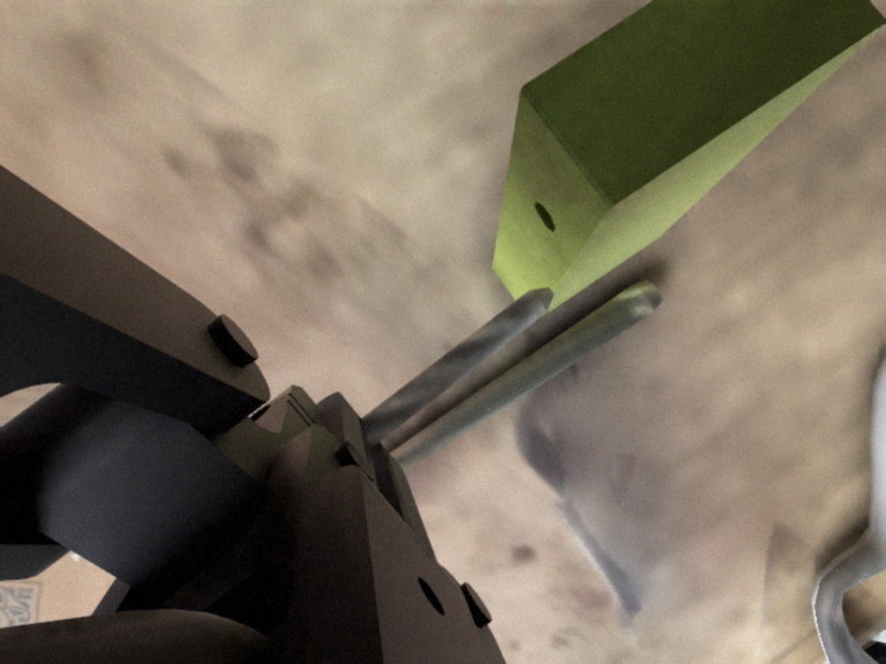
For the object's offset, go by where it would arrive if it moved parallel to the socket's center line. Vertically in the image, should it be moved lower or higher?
Higher
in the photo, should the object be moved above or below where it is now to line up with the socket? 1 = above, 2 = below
1
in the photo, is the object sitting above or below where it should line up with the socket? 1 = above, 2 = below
2
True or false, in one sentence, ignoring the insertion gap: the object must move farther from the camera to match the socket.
False, it must not move farther from the camera.
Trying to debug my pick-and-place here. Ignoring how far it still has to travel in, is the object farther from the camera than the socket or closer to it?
Farther
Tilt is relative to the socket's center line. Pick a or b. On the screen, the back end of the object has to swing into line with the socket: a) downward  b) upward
b
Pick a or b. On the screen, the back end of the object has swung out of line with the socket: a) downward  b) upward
a
